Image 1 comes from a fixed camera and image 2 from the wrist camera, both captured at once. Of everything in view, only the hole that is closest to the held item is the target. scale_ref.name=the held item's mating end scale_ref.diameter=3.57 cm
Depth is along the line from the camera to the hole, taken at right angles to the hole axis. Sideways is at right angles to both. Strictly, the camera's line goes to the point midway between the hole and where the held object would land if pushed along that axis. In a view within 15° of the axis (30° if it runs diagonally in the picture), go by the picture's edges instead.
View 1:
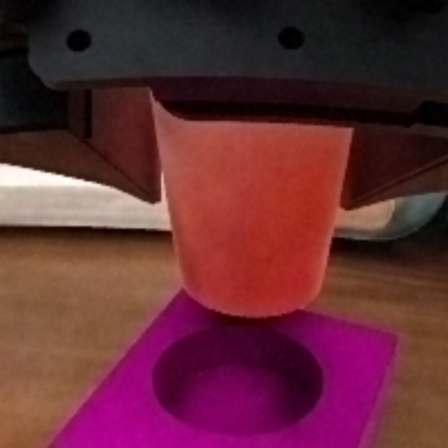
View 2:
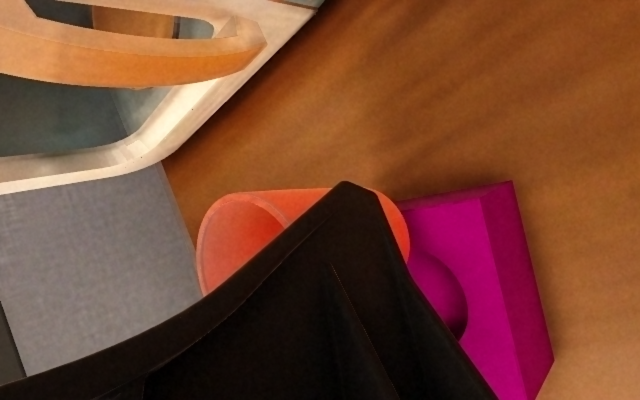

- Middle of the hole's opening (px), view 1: [237, 375]
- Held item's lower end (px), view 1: [251, 284]
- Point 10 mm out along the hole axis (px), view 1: [238, 337]
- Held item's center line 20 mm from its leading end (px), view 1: [252, 208]
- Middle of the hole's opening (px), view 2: [413, 300]
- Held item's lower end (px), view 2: [368, 236]
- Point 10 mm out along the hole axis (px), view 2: [398, 312]
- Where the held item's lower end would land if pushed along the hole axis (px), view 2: [379, 231]
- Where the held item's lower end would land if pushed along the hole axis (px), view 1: [250, 309]
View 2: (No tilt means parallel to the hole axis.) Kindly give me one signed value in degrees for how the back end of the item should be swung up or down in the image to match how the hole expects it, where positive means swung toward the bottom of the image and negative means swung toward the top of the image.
+2°
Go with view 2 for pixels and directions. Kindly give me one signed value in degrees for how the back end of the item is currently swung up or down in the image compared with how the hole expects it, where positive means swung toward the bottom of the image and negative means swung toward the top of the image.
-2°
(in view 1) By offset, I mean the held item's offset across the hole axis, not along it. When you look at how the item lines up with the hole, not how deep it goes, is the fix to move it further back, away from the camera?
No
